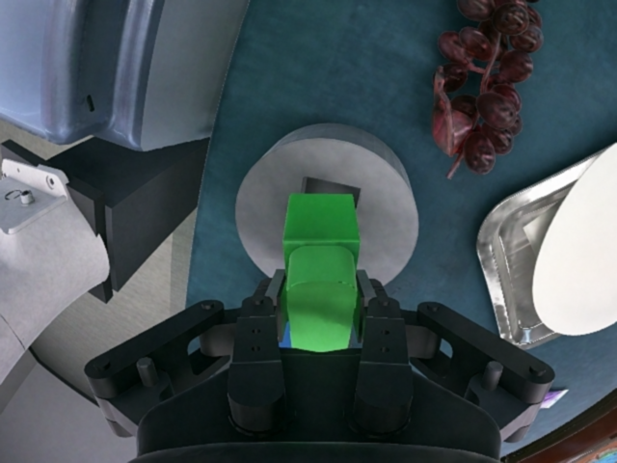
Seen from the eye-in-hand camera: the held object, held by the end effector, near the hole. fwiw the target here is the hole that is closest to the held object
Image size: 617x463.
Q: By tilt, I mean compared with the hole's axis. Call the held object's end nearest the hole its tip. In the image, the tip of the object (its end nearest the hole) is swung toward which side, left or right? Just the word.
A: left
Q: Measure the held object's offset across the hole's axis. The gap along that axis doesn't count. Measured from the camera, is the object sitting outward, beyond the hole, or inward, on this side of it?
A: Inward
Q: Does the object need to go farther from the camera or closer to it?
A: Farther from the camera, by 1.6 mm.
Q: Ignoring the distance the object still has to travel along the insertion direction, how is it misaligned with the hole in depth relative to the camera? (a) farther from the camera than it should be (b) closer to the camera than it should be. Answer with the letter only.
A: b
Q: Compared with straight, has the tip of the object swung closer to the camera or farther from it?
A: closer
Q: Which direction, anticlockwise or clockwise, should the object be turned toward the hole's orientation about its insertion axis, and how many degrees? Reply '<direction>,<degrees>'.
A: clockwise,8
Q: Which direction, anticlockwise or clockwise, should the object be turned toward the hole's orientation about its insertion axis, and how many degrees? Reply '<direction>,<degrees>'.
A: clockwise,8
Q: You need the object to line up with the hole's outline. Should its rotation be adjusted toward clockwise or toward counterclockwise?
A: It should be adjusted toward clockwise.
